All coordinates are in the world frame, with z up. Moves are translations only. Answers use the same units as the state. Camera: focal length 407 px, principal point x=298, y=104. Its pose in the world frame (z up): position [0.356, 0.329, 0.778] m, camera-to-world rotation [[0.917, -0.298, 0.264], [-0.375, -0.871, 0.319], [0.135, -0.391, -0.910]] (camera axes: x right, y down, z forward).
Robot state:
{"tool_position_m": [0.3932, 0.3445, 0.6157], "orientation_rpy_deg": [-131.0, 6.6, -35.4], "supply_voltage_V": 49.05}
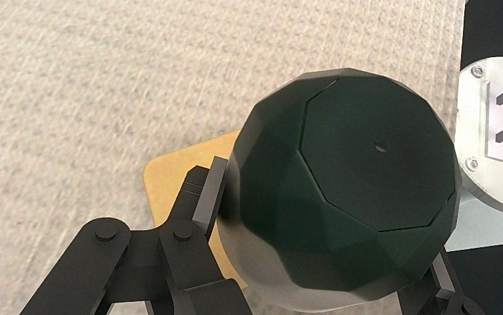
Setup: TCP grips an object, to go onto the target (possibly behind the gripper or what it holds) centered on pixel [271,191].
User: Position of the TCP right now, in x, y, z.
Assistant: [0.3932, 0.3445, 0.6157]
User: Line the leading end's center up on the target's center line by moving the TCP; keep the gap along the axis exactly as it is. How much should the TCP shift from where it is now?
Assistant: [-0.0074, 0.0178, 0.0000]
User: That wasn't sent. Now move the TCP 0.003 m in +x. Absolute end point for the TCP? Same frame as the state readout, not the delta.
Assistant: [0.3962, 0.3445, 0.6157]
